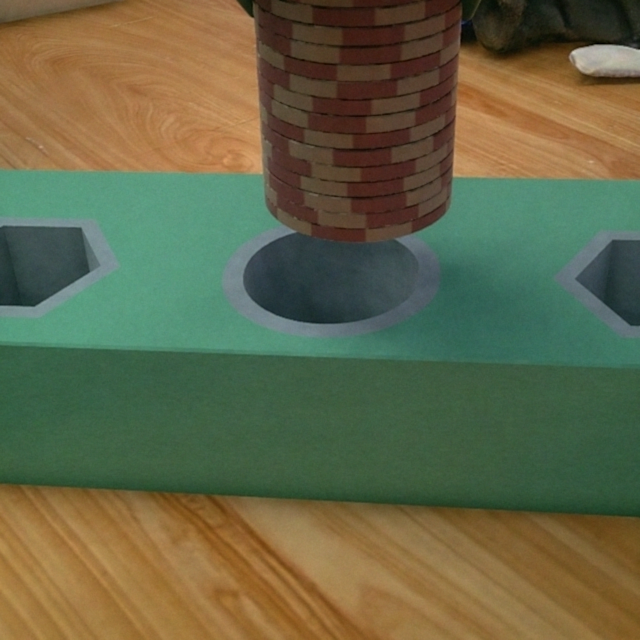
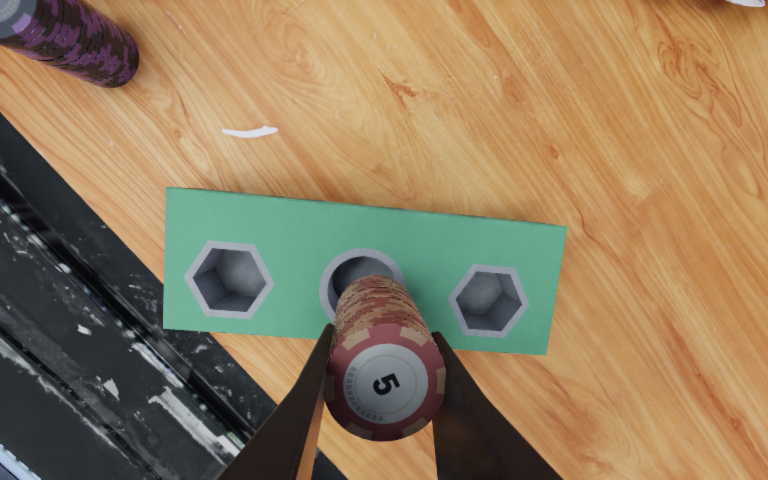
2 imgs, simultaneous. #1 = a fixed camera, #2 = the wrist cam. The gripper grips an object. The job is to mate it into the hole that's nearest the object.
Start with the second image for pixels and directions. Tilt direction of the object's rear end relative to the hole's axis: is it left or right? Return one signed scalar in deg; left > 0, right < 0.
-1
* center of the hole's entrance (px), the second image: [362, 291]
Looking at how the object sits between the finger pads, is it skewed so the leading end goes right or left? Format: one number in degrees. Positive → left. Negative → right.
0
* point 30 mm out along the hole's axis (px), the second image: [362, 308]
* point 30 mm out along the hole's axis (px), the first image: [326, 151]
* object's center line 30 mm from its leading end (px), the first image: [357, 58]
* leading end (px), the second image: [375, 312]
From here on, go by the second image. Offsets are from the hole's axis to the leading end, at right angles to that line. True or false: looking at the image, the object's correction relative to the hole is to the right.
False
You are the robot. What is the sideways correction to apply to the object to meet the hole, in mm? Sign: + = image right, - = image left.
-6.3 mm
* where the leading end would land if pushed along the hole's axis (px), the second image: [374, 299]
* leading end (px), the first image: [358, 195]
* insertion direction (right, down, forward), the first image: [0.04, 0.82, 0.58]
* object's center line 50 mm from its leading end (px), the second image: [382, 359]
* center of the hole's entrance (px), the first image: [331, 272]
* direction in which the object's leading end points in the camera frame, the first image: [0.02, 0.82, 0.57]
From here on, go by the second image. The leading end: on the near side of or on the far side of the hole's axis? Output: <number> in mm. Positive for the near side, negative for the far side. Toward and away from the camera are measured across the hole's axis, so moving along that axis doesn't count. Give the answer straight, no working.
-5.2
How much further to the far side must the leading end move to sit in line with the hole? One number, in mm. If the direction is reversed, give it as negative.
-5.2
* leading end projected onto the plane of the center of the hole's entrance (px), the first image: [360, 283]
